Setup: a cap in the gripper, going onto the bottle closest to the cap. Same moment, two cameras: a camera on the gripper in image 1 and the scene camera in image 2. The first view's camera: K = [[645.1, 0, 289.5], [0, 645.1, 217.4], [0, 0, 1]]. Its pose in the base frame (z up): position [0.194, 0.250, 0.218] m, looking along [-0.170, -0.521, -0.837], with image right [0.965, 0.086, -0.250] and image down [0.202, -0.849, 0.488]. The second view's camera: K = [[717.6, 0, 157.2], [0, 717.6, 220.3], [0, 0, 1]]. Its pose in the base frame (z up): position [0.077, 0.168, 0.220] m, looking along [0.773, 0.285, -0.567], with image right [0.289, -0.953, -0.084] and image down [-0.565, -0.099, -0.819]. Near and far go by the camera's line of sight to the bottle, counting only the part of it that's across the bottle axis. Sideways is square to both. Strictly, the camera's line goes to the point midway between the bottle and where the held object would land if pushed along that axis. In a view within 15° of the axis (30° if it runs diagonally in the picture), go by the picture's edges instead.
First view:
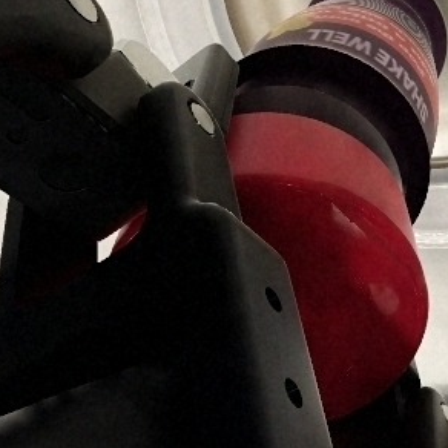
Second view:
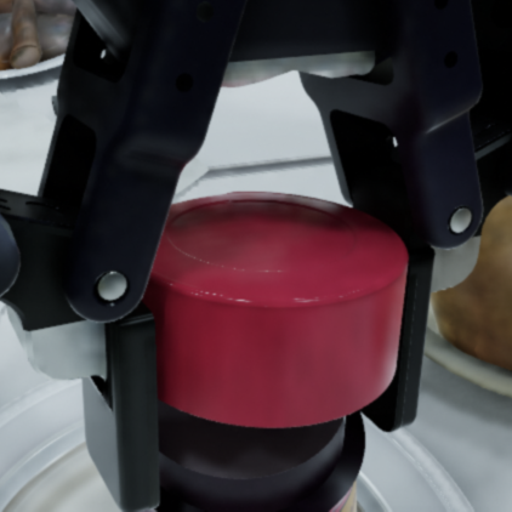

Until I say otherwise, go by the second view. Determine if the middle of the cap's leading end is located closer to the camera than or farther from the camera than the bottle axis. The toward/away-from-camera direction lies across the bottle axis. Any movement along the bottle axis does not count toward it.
closer
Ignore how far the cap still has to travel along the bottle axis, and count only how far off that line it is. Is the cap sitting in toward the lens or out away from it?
in
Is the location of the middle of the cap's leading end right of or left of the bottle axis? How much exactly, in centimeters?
right, 0.35 cm
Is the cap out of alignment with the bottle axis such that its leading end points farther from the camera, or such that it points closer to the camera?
closer
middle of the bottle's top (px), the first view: (291, 192)
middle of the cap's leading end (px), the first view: (269, 242)
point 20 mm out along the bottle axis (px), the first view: (261, 247)
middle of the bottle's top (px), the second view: (236, 385)
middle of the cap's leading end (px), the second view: (254, 344)
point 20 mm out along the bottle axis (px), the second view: (234, 308)
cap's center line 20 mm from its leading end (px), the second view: (259, 243)
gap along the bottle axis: 1.25 cm
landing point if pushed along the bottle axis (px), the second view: (255, 390)
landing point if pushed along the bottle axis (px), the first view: (287, 208)
